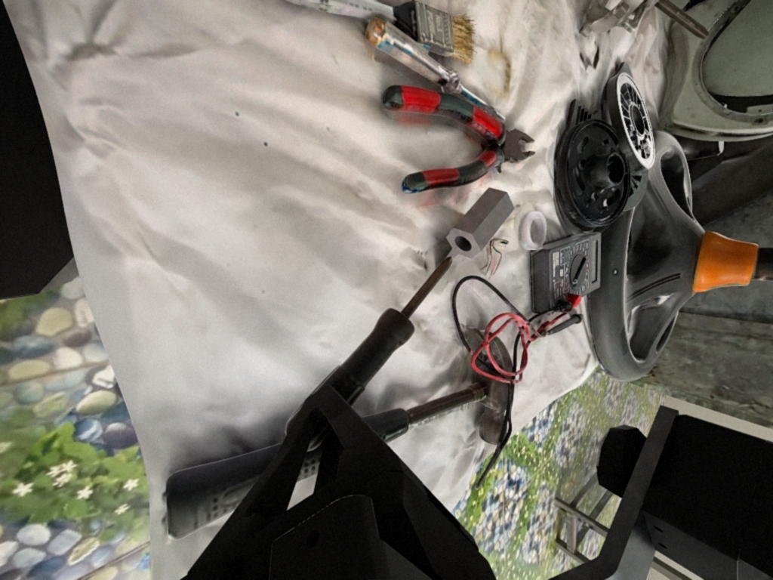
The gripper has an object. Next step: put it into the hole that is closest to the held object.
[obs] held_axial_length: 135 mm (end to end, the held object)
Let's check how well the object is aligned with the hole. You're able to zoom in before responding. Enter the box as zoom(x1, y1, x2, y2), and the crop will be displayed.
zoom(420, 200, 520, 300)
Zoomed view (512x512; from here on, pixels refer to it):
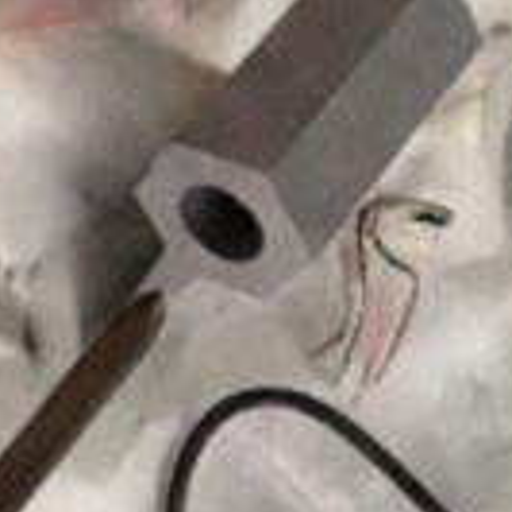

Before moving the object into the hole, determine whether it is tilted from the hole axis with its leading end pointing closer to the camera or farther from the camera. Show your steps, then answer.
If it were straight, the object would be seen about 56° from end-on
It's seen about 60° from end-on
Its tail end leans 60 - 56 = 4° farther from the camera, so its leading end points closer to the camera
Answer: Closer

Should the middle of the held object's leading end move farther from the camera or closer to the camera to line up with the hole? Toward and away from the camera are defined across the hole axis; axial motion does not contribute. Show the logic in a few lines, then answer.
Leading end at (163, 292), hole at (220, 224)
Gap along the axis ≈ 15.9 mm
Pushed straight in, it lands at (232, 208)
Its miss has a component of 19.3 px closer to the camera
Scale that way ≈ 5.02 px/mm
Offset = 19.3 / 5.02 = 3.8 mm
Answer: Farther

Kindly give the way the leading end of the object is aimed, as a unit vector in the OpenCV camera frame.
[0.64, -0.71, 0.30]
